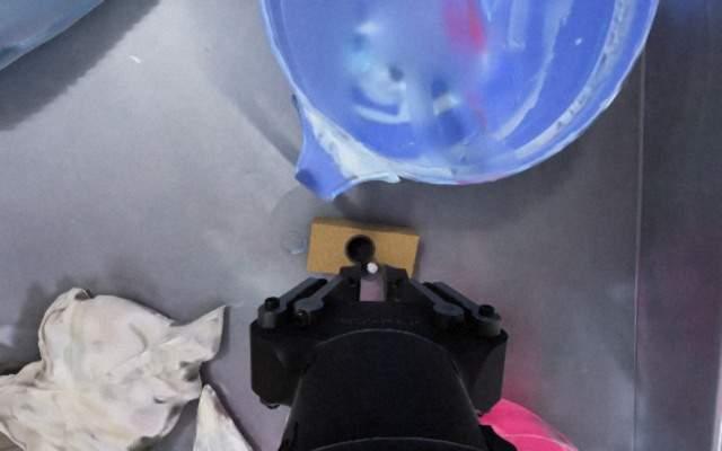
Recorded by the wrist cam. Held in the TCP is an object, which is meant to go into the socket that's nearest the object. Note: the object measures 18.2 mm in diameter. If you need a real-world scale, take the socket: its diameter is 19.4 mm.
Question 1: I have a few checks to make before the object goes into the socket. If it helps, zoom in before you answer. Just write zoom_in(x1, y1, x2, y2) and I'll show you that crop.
zoom_in(280, 210, 400, 330)
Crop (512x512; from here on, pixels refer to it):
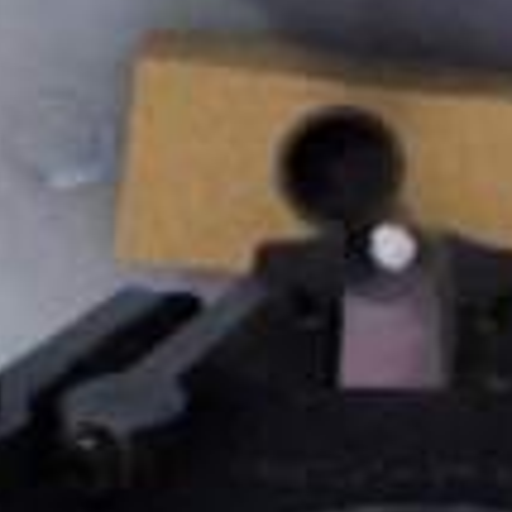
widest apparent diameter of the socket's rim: 108 px
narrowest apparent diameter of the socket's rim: 103 px
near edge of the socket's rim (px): (325, 119)
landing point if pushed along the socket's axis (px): (378, 228)
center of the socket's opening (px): (340, 169)
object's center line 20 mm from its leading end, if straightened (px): (400, 294)
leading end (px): (386, 251)
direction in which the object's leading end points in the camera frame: [-0.01, 0.16, 0.99]

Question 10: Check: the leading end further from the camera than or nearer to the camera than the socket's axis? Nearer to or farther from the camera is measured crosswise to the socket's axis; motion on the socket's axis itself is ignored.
further

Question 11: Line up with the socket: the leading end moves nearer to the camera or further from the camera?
nearer

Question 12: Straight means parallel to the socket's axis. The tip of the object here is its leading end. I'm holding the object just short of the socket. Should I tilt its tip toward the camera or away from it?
Toward the camera.

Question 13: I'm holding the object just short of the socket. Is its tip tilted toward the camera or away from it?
Away from the camera.

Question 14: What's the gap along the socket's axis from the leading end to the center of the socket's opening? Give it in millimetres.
Unclear from this far: about 7 to 33 mm. A closer look would settle it.
